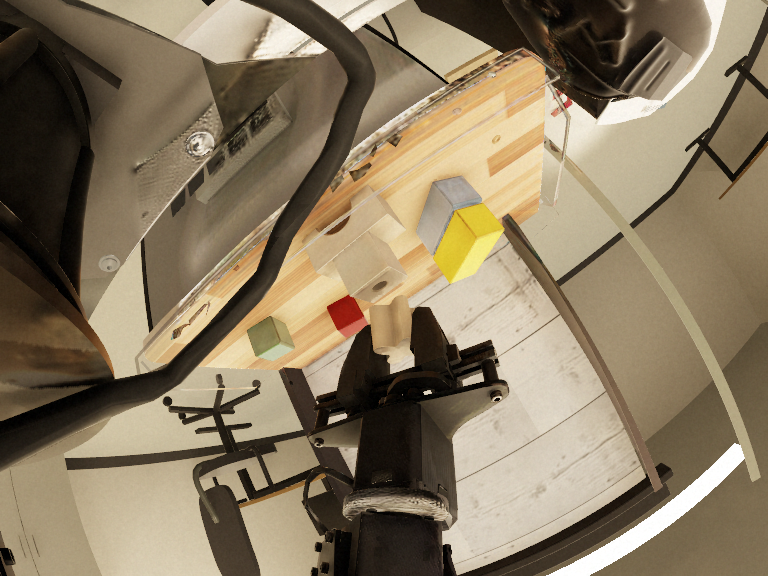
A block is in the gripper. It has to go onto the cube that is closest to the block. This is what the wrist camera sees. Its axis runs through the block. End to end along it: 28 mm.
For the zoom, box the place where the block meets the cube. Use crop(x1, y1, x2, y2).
crop(290, 240, 430, 380)
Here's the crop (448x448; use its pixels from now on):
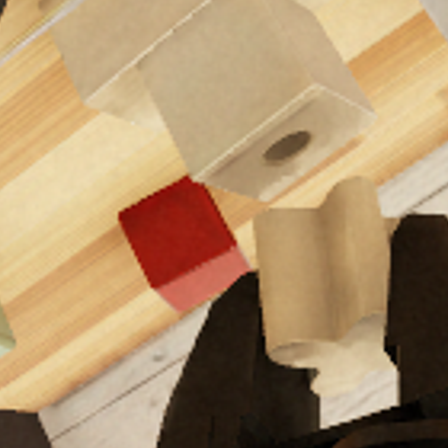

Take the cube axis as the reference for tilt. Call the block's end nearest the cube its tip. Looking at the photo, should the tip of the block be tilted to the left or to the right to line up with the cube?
To the left.

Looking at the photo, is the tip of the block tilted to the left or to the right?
To the right.

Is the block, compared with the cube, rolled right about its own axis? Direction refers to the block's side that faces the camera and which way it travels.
Yes

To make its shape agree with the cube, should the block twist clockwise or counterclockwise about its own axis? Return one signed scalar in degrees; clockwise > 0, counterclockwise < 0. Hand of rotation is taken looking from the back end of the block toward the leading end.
-6

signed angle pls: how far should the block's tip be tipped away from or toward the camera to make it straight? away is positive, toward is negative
-17°

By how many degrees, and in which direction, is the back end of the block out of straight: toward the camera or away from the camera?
17°, toward the camera

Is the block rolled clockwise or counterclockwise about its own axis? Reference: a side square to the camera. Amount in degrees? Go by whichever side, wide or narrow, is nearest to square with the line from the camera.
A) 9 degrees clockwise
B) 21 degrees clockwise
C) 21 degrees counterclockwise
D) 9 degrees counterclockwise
C

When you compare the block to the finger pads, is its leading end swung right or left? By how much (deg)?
0 degrees

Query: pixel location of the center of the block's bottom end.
[333, 225]

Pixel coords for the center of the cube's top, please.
[290, 149]

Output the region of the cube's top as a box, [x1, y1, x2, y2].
[190, 84, 381, 204]

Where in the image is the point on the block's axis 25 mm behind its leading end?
[352, 342]

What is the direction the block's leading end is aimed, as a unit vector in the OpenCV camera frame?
[-0.12, -0.78, 0.62]

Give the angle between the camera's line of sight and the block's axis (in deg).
56 degrees

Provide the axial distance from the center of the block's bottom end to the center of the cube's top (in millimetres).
18 mm

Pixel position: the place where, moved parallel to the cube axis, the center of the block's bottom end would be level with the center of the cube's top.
[290, 149]
